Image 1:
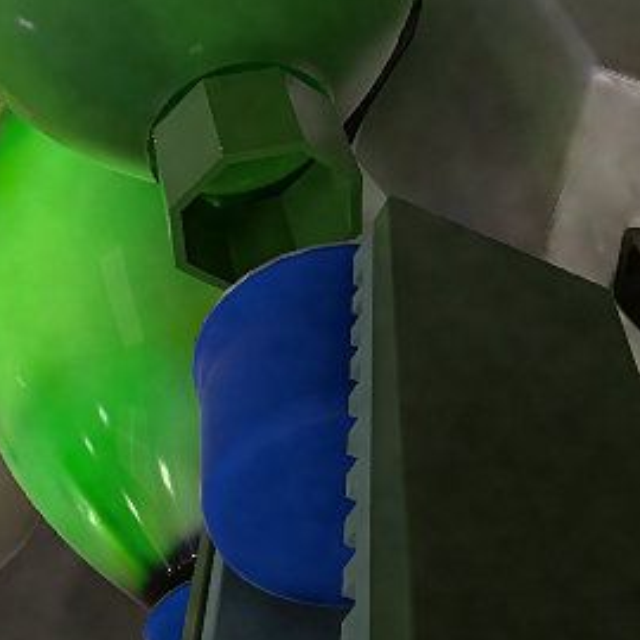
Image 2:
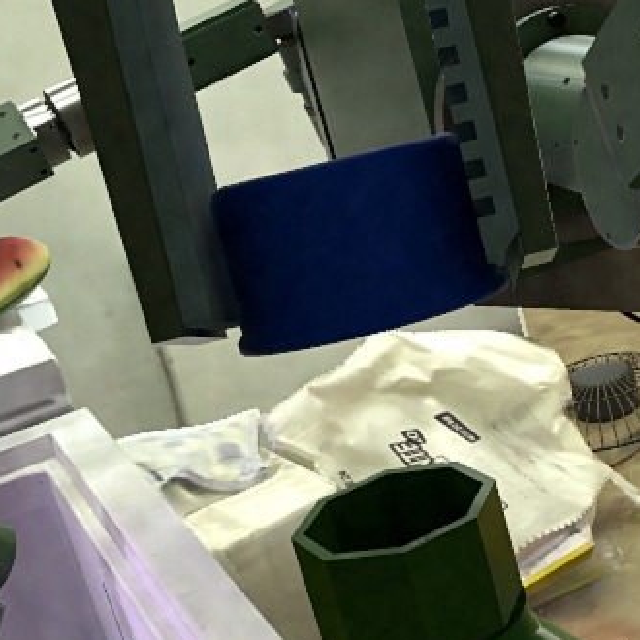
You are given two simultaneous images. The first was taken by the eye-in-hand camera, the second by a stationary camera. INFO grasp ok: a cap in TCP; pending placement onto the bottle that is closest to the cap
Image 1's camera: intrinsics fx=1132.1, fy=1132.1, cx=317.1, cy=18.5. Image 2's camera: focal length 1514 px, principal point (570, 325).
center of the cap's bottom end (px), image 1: (347, 358)
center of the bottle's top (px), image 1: (268, 222)
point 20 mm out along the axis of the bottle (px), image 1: (306, 351)
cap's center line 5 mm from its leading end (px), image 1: (352, 396)
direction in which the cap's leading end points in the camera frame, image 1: [-0.08, -0.50, 0.86]
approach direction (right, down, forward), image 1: [-0.24, -0.55, 0.80]
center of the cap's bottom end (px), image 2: (376, 317)
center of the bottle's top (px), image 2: (393, 508)
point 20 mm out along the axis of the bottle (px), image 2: (351, 355)
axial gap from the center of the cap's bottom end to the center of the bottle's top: 24 mm
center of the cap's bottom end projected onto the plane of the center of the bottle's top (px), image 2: (427, 505)
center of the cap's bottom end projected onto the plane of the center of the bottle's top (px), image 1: (294, 199)

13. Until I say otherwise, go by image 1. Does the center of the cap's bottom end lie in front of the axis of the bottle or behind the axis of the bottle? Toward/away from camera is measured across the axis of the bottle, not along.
in front

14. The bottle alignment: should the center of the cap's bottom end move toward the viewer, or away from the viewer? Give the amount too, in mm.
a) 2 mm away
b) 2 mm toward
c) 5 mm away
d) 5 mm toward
a

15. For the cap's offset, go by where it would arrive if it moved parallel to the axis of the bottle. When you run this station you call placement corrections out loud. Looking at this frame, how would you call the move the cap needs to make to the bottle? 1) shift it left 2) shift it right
1

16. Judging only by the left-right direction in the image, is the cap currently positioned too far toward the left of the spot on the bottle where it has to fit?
No

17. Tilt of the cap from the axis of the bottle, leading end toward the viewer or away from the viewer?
away

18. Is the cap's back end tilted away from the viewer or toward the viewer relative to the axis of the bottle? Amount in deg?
6° toward

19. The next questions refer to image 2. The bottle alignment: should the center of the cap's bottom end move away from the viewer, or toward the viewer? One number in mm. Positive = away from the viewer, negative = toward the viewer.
2

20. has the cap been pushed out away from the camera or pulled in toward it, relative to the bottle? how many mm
pulled in toward the camera, 2 mm
